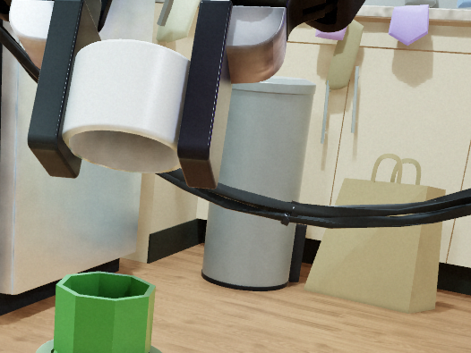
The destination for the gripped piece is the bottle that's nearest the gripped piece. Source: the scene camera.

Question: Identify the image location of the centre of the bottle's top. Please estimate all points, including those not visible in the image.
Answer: [106, 285]
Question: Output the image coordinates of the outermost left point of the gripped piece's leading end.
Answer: [60, 141]
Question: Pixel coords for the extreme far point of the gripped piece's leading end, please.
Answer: [119, 171]
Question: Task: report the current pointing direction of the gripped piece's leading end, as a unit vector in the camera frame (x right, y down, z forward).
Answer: [-0.16, 0.98, -0.12]
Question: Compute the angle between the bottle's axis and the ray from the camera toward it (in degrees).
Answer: 74°
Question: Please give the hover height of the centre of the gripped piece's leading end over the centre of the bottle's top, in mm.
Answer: 32 mm
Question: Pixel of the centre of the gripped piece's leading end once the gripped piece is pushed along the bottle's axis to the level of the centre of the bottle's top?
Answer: [114, 285]
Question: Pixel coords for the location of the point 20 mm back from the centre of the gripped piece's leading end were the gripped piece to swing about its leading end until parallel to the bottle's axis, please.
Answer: [130, 62]
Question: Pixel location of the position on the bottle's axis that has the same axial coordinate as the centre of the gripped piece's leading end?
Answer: [115, 151]
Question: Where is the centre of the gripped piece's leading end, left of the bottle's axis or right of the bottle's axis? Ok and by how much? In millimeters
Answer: Right, 2 mm
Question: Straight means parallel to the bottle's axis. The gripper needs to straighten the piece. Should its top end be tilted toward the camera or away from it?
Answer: toward
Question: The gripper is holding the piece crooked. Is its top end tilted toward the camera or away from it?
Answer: away
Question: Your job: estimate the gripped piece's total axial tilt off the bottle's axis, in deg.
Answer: 27°
